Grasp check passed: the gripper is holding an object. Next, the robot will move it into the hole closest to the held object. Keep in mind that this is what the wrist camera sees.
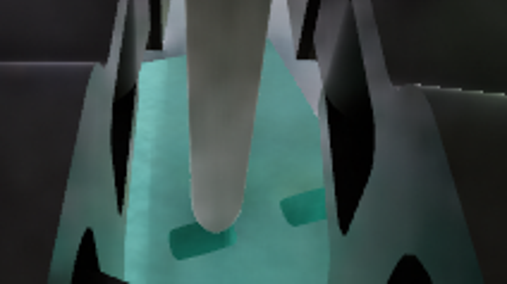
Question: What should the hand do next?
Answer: Swing the object's tail end 2 degrees toward the camera, pivoting on its leading end. Twist it 15 degrees counterclockwise, as seen from its tail end. Move the object 3.2 mm left and 4.5 mm away from the camera. Then guide it straight in.

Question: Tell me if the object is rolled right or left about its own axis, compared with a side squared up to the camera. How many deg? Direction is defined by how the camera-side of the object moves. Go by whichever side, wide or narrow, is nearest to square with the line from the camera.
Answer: 6 degrees right
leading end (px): [215, 227]
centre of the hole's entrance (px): [202, 237]
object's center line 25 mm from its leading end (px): [218, 161]
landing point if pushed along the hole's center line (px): [213, 255]
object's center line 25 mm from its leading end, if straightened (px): [219, 164]
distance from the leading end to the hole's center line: 5.5 mm
